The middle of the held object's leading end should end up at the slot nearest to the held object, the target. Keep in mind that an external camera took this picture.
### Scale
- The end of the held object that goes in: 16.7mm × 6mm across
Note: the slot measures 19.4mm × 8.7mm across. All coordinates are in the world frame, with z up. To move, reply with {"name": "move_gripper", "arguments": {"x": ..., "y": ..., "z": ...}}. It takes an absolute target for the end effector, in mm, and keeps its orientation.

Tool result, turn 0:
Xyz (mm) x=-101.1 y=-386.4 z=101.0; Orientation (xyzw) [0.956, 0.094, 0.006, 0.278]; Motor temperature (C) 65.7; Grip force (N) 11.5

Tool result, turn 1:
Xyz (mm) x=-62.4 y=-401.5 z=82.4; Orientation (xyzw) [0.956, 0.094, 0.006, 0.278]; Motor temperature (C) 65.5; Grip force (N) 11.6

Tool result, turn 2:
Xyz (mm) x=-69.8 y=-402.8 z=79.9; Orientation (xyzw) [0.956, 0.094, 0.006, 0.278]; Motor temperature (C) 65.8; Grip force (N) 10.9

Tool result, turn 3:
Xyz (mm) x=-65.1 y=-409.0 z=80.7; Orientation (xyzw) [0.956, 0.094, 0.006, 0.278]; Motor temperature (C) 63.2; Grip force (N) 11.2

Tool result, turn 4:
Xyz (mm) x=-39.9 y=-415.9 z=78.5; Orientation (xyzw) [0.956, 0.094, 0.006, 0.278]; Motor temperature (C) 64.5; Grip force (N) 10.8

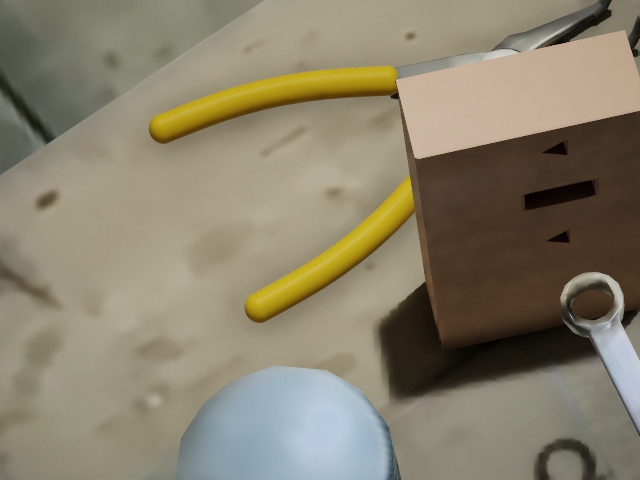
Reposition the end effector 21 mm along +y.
{"name": "move_gripper", "arguments": {"x": -39.9, "y": -394.9, "z": 78.5}}
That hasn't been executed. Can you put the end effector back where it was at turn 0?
{"name": "move_gripper", "arguments": {"x": -101.1, "y": -386.4, "z": 101.0}}
